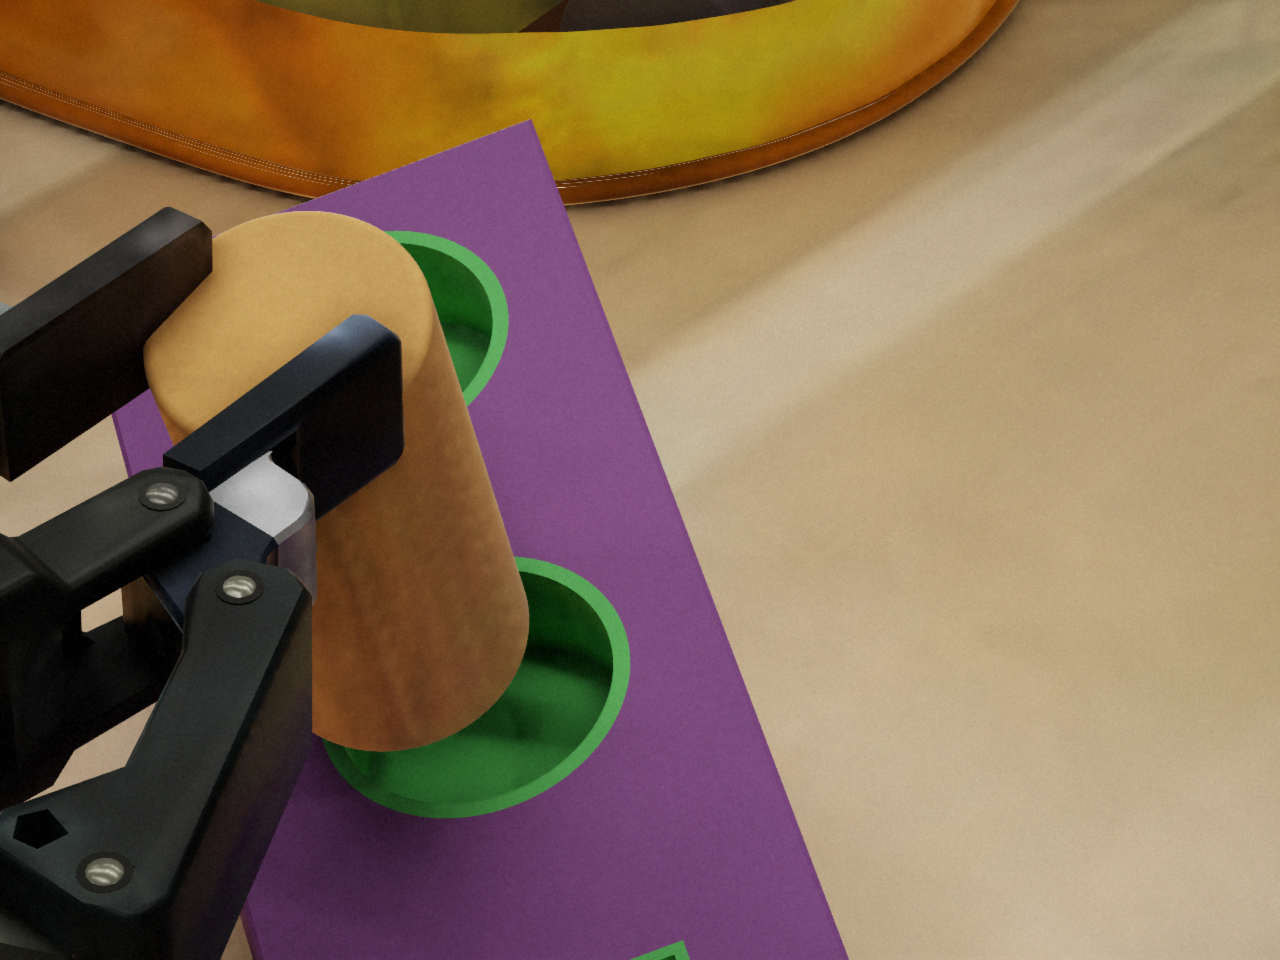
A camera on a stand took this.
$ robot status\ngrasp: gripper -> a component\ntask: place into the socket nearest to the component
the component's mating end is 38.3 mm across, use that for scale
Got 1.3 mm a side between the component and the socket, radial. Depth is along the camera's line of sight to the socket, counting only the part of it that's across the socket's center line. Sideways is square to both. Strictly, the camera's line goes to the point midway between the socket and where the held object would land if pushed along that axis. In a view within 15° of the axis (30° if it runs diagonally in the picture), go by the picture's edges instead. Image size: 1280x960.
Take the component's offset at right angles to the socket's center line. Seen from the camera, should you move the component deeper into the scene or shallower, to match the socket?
Shallower
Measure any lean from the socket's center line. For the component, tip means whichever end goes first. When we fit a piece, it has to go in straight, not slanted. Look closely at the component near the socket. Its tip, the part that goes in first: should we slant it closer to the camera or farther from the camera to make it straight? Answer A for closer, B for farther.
A
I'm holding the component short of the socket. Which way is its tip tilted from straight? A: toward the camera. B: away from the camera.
B
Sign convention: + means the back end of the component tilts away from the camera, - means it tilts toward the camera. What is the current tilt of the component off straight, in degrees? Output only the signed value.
-7
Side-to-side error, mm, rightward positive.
-7.0 mm
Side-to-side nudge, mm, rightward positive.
7.0 mm
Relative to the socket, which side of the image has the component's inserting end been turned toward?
Left
